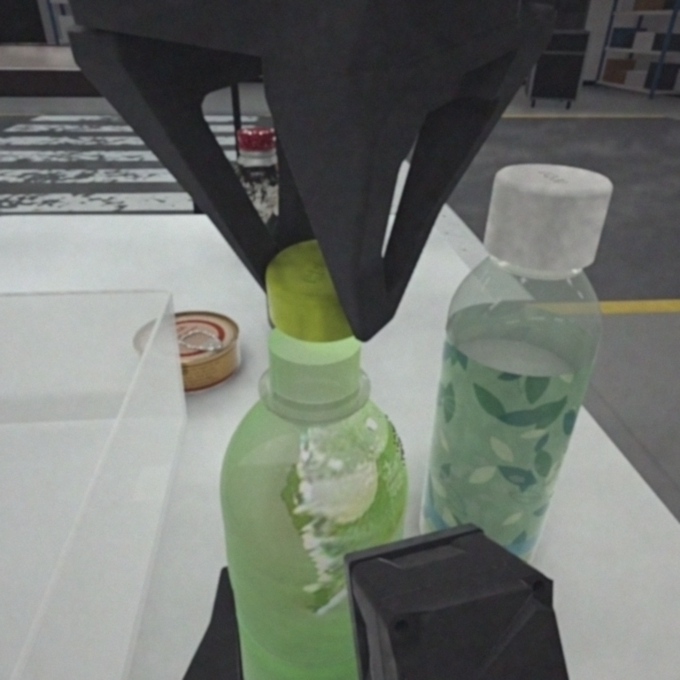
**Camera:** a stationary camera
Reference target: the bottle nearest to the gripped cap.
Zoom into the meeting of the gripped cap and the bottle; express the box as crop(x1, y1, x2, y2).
crop(190, 190, 410, 410)
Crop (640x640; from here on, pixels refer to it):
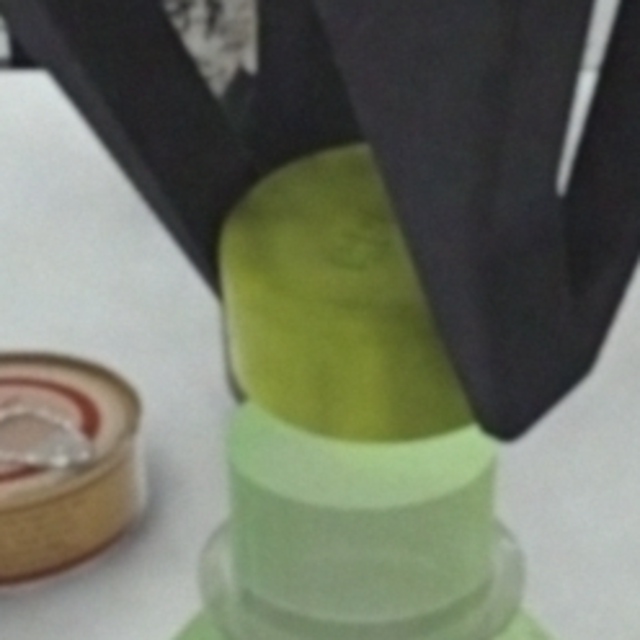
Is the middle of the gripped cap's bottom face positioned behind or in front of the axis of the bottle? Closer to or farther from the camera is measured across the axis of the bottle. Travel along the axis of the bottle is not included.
behind
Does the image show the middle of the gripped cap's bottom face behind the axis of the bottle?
yes
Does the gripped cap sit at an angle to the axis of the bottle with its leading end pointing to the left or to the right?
right
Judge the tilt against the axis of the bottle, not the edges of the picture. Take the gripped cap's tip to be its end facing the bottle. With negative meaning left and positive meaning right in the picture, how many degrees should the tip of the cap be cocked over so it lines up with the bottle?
-2°
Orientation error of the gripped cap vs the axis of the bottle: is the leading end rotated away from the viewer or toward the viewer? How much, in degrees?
10° away
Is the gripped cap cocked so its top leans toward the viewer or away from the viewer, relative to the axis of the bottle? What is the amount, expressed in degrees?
10° toward
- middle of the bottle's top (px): [362, 432]
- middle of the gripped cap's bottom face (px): [388, 341]
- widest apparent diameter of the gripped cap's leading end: 312 px
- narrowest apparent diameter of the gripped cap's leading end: 191 px
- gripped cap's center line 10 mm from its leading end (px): [383, 255]
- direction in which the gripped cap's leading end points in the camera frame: [0.02, 0.75, 0.66]
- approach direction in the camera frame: [-0.02, 0.86, 0.51]
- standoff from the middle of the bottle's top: 5.6 mm
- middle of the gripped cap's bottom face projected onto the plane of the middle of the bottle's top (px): [388, 391]
